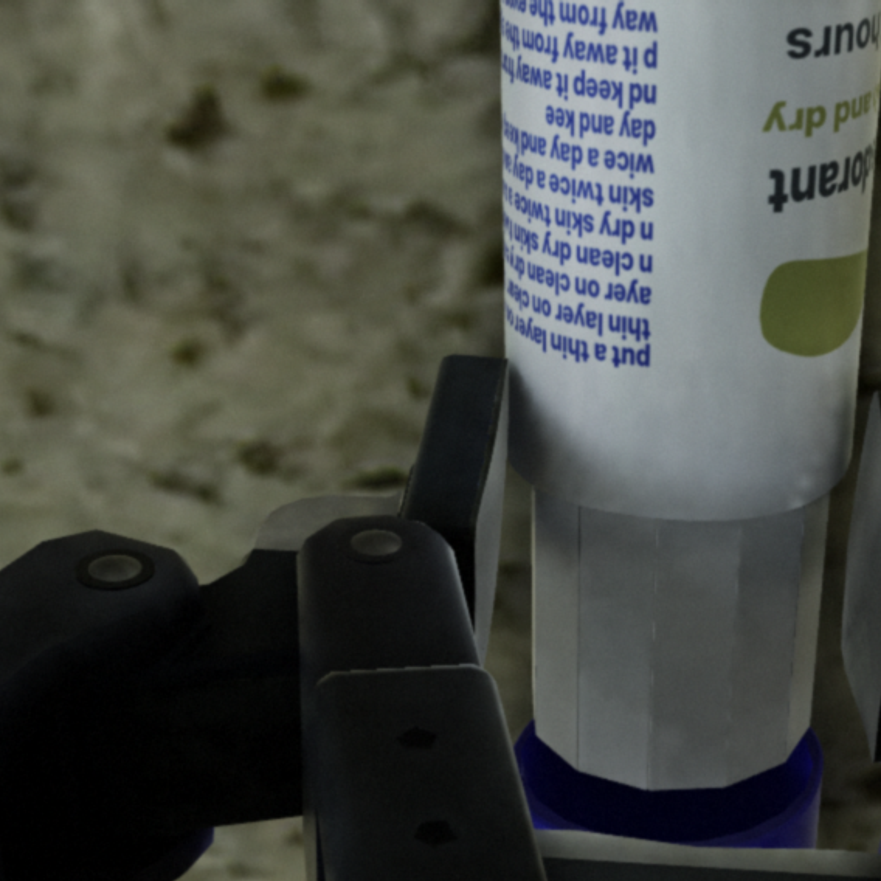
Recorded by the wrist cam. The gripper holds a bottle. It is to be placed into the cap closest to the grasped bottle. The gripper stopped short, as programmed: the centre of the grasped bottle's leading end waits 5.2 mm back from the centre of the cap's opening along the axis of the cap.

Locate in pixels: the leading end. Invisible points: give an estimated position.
(670, 710)

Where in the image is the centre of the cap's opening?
(666, 757)

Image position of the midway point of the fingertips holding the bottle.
(678, 460)

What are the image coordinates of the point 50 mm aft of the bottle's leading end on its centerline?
(684, 300)

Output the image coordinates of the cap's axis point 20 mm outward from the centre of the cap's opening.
(669, 607)

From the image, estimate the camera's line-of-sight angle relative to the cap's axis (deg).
57 degrees

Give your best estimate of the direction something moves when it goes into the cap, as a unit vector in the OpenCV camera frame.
[-0.03, 0.88, 0.47]

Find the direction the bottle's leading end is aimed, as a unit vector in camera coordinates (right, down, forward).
[-0.04, 0.88, 0.48]

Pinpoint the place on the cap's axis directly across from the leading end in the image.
(667, 720)

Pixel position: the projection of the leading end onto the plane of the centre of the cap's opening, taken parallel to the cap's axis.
(669, 748)

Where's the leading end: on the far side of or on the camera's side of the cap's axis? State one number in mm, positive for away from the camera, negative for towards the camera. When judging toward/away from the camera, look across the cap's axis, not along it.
+2.1

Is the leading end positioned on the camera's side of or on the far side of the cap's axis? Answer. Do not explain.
Far side

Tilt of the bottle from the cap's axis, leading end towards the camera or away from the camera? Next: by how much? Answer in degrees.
Away, 1 degree

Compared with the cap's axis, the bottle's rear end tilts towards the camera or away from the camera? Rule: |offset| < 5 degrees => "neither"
neither

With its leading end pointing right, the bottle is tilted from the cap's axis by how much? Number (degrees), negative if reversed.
-1

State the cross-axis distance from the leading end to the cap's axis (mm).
2.1 mm
